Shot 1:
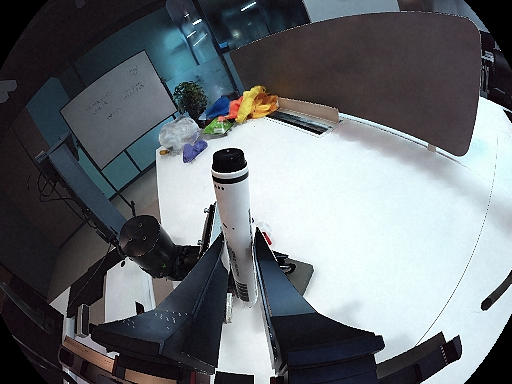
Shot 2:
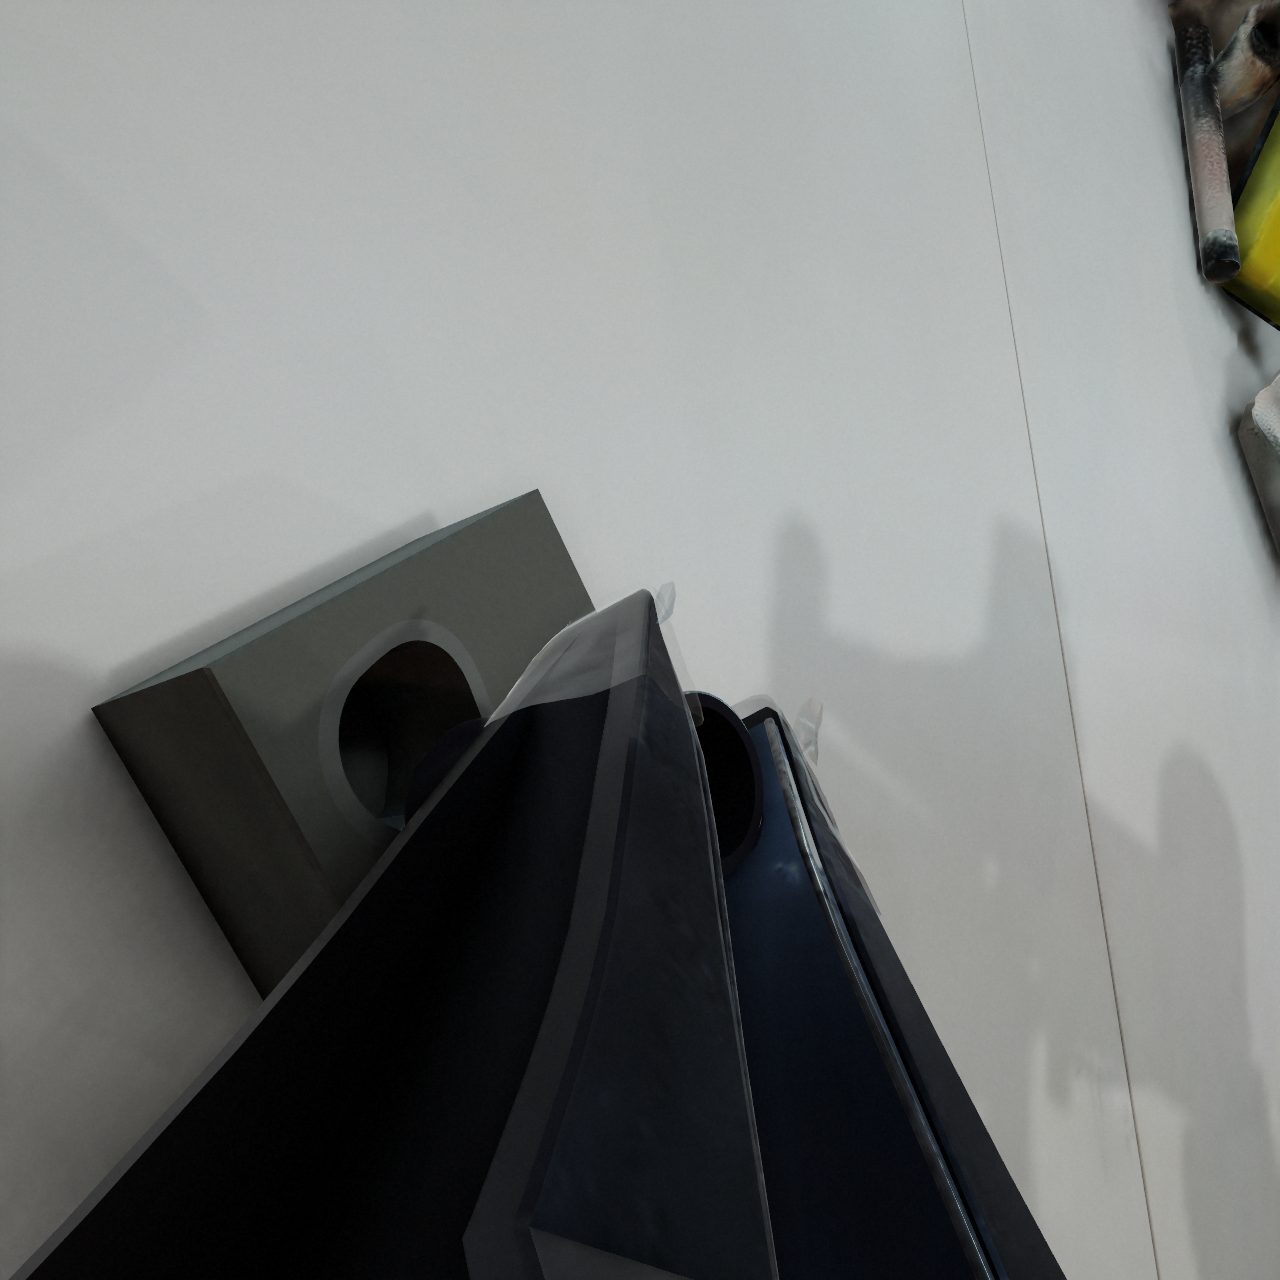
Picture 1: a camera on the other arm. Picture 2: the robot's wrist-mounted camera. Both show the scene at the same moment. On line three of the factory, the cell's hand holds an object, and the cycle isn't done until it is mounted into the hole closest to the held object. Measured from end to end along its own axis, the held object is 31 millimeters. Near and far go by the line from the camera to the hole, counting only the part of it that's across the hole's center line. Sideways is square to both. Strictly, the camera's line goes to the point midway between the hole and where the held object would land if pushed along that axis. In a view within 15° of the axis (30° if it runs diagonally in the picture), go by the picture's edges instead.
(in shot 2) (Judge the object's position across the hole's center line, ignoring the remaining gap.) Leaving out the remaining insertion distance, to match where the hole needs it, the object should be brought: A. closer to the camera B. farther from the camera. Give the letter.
B

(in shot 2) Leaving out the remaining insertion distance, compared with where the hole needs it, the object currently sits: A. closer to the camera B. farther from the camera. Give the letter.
A

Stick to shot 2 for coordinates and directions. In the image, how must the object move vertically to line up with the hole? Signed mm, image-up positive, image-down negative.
+7.9 mm
